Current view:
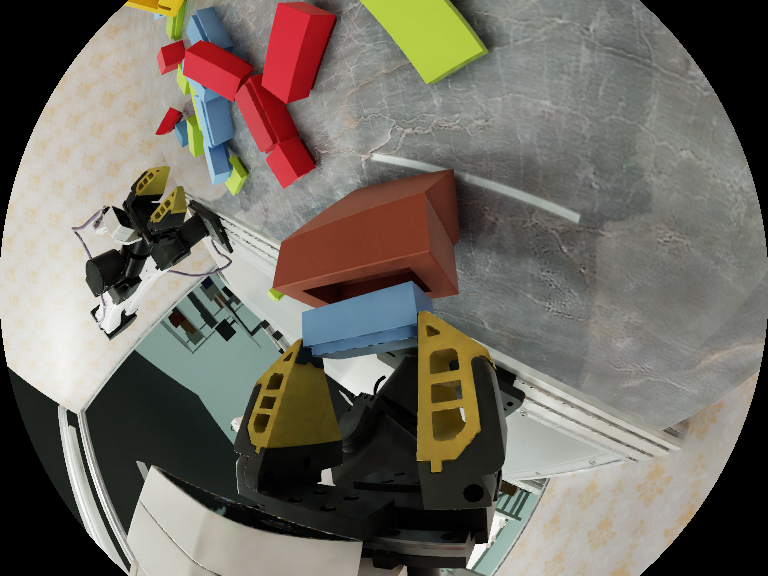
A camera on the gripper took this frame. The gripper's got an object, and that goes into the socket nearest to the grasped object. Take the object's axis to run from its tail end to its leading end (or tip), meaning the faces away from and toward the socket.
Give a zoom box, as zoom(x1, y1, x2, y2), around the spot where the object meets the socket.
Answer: zoom(220, 210, 440, 430)
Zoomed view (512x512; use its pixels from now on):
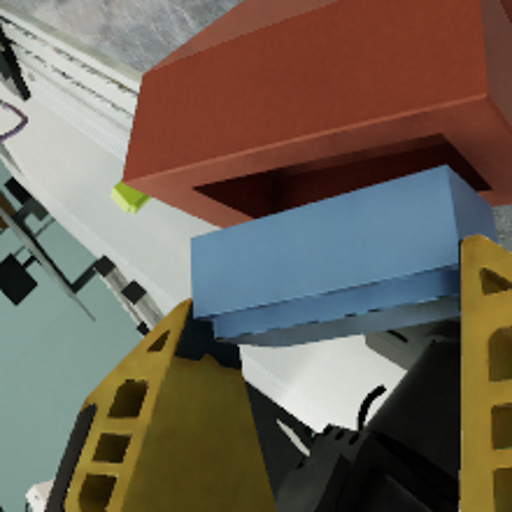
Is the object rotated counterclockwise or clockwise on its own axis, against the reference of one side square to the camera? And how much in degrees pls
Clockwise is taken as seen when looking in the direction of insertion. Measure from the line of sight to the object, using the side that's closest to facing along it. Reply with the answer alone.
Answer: Counterclockwise, 27 degrees
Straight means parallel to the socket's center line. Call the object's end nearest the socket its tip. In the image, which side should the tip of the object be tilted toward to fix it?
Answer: Right
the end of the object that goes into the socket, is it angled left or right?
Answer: left
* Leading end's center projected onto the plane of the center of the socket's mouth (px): (341, 189)
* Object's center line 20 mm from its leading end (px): (348, 308)
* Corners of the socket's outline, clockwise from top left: (189, 187), (441, 132), (493, 189), (269, 226)
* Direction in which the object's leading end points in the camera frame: [-0.12, -0.92, 0.37]
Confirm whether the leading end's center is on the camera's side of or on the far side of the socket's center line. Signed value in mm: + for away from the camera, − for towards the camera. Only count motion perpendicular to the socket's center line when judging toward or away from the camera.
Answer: 0.3
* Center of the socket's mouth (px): (338, 188)
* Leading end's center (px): (339, 222)
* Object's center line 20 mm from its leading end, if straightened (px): (337, 309)
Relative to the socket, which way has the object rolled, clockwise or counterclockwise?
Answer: Clockwise
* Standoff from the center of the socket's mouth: 8.2 mm
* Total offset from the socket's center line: 0.6 mm
